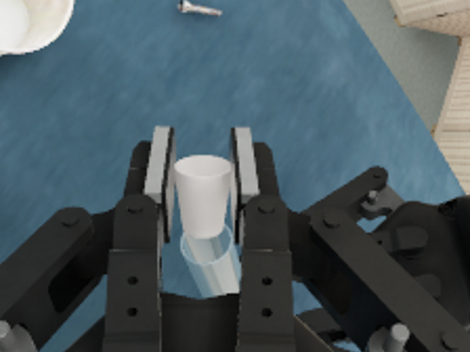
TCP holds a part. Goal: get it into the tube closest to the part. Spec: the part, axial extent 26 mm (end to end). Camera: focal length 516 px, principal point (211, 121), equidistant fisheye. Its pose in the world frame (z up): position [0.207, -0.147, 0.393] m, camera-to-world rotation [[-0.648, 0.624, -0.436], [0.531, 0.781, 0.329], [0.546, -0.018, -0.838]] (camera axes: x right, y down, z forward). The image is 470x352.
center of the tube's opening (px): (206, 240)
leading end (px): (202, 229)
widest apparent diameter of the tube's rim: 47 px
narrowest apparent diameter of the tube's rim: 40 px
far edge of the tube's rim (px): (199, 221)
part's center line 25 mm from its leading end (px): (203, 168)
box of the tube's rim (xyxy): [182, 220, 229, 261]
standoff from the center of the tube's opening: 8.9 mm
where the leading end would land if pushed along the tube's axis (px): (207, 240)
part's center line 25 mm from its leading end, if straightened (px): (189, 191)
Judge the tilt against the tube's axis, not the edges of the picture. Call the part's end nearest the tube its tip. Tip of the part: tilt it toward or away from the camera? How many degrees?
Away, 26°
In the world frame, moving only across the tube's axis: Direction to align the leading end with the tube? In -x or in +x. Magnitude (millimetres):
+x, 0.2 mm
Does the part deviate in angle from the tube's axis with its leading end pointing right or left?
left
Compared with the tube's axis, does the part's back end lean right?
yes
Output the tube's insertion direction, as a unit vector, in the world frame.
[0.00, 0.85, -0.53]
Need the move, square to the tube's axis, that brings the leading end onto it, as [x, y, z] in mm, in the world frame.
[0.2, -0.2, -0.3]
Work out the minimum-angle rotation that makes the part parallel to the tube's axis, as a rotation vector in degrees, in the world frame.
[-12, 15, 24]
